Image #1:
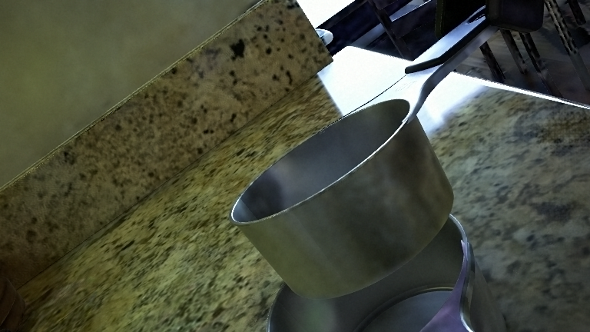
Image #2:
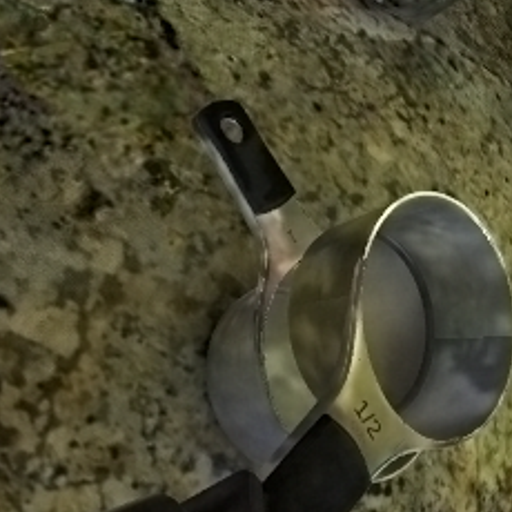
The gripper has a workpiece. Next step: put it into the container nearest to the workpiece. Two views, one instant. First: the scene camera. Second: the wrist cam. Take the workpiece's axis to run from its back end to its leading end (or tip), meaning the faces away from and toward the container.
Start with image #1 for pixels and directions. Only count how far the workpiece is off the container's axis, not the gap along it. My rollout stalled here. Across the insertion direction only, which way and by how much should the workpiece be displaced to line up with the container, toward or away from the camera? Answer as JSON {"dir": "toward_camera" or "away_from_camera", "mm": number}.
{"dir": "away_from_camera", "mm": 14}

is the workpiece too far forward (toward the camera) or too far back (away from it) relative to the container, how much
too far forward, 14 mm

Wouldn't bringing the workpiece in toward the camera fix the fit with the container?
No

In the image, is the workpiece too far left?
No

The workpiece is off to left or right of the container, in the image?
Right

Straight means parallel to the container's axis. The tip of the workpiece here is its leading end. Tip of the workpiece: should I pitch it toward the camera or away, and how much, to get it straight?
Away, 7.9°
